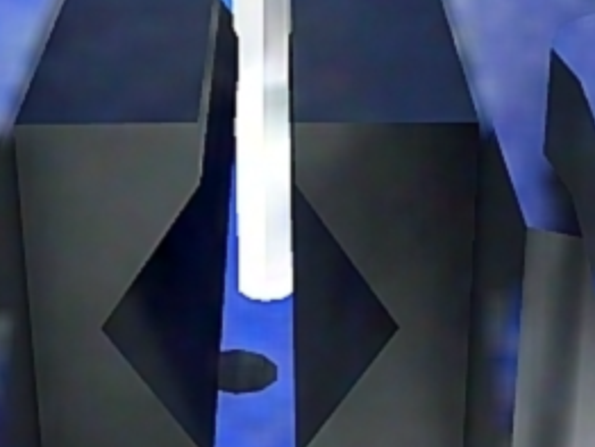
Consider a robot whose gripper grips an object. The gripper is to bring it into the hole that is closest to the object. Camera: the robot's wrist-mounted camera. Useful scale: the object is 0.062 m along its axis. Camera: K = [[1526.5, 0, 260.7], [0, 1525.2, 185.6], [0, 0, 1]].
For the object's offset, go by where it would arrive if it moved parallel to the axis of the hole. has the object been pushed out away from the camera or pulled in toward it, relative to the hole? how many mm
pushed out away from the camera, 2.4 mm
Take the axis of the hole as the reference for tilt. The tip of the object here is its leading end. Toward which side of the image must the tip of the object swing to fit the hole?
Left
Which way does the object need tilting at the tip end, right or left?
Left
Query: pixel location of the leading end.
(267, 286)
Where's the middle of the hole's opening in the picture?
(237, 371)
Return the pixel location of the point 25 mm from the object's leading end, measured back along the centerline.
(262, 11)
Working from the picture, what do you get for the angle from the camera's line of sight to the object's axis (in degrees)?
61.0°
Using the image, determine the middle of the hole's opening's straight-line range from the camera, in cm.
13.4 cm
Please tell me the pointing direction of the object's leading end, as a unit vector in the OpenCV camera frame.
[0.02, 0.90, 0.43]
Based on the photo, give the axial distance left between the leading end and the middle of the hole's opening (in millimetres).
7.3 mm
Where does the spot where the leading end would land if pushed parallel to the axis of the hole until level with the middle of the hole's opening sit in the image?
(263, 357)
